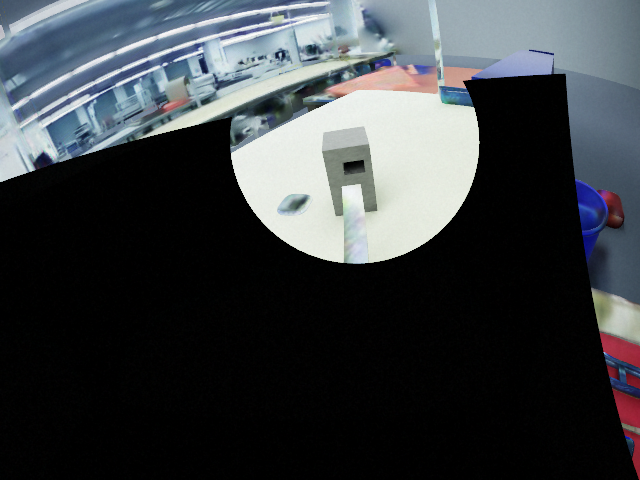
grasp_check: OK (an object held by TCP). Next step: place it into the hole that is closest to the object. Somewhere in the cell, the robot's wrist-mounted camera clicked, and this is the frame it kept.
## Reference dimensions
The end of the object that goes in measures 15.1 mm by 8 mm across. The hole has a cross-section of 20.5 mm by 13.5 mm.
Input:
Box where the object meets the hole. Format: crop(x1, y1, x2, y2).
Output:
crop(300, 120, 420, 240)
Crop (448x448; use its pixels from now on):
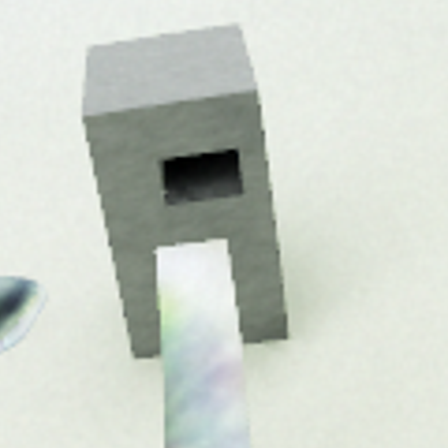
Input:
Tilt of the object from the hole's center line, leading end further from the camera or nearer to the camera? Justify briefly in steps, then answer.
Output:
If it were straight, the object would be seen about 30° from end-on
It's seen about 35° from end-on
Its rear end leans 35 - 30 = 5° further from the camera, so its leading end points nearer to the camera
=> Nearer
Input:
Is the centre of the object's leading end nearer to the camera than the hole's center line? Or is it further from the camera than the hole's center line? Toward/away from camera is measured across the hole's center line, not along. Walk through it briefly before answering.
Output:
Leading end at (193, 258), hole at (201, 177)
Gap along the axis ≈ 51.4 mm
Pushed straight in, it lands at (183, 159)
Its miss has a component of 20.2 px nearer to the camera
Scale that way ≈ 3.53 px/mm
Offset = 20.2 / 3.53 = 5.7 mm
=> Nearer
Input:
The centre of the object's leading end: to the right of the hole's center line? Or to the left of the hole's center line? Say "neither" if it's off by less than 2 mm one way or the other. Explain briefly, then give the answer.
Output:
Leading end at (193, 258), hole at (201, 177)
Gap along the axis ≈ 51.4 mm
Pushed straight in, it lands at (183, 159)
Its miss has a component of 16.2 px to the left
Scale that way ≈ 3.93 px/mm
Offset = 16.2 / 3.93 = 4.1 mm
=> Left
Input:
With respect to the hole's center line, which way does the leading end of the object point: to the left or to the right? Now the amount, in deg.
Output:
0 degrees
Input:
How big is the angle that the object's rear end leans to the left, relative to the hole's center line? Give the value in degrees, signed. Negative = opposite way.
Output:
0
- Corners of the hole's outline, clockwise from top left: (157, 159), (237, 148), (244, 195), (166, 206)
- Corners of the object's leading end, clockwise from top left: (156, 248), (225, 239), (229, 269), (161, 277)
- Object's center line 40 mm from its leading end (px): (205, 381)
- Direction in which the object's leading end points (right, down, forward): [0.02, -0.70, 0.71]
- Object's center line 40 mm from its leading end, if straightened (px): (203, 365)
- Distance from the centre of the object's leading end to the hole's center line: 7.0 mm
